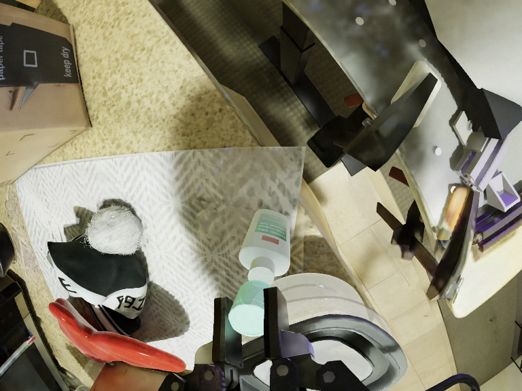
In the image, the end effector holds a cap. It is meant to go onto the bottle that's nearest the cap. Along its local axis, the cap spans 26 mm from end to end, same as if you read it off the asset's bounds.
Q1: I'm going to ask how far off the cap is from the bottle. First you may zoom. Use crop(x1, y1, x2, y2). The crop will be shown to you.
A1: crop(210, 240, 320, 350)
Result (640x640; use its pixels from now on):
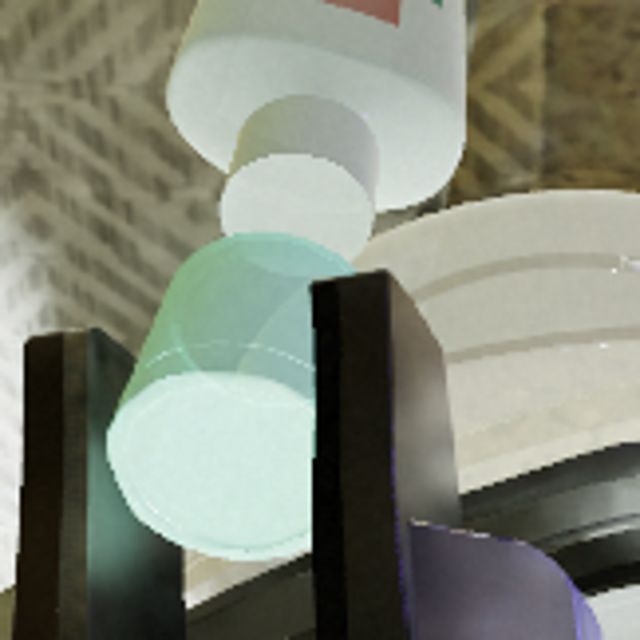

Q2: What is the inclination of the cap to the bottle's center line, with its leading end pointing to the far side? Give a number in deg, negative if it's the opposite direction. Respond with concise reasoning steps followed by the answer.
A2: If it were straight, the cap would be seen about 40° from end-on
It's seen about 34° from end-on
Its back end leans 40 - 34 = 6° to the near side, so its leading end points to the far side
Answer: 6

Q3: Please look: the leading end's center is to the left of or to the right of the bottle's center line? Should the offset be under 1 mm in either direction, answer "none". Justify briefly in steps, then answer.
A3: Leading end at (272, 321), bottle at (296, 216)
Gap along the axis ≈ 19.4 mm
Pushed straight on, it lands at (291, 215)
Its miss has a component of 4.3 px left
Scale that way ≈ 8.78 px/mm
Offset = 4.3 / 8.78 = 0.5 mm
Answer: none

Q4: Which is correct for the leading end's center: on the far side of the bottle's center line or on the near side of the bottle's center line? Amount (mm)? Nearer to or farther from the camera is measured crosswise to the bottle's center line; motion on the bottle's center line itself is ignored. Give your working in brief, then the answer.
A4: Leading end at (272, 321), bottle at (296, 216)
Gap along the axis ≈ 19.4 mm
Pushed straight on, it lands at (291, 215)
Its miss has a component of 0.1 px to the near side
Scale that way ≈ 7.0 px/mm
Offset = 0.1 / 7.0 = 0.0 mm
Answer: 0.0 mm

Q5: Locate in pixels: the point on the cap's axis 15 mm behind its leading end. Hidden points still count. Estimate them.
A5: (249, 405)

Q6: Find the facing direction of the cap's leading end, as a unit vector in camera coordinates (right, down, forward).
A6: [0.13, -0.18, 0.98]

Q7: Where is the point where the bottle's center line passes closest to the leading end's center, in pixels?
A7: (277, 322)

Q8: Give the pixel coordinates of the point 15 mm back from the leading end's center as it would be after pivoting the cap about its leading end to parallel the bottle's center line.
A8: (254, 418)
